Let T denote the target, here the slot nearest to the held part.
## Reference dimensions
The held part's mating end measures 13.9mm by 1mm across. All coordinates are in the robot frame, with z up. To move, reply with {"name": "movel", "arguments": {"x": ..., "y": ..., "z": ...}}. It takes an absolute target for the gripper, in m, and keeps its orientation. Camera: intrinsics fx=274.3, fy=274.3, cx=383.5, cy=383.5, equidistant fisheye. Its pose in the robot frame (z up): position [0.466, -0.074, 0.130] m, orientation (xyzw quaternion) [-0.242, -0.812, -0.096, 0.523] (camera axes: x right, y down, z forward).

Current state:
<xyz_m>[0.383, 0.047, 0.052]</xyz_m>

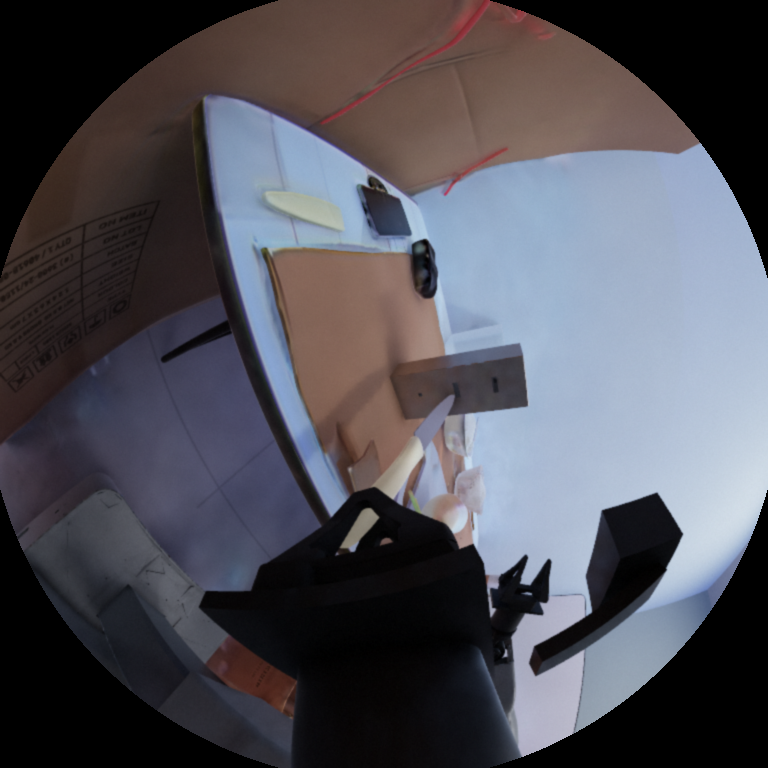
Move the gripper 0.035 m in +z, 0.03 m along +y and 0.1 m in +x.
{"name": "movel", "arguments": {"x": 0.483, "y": 0.077, "z": 0.087}}
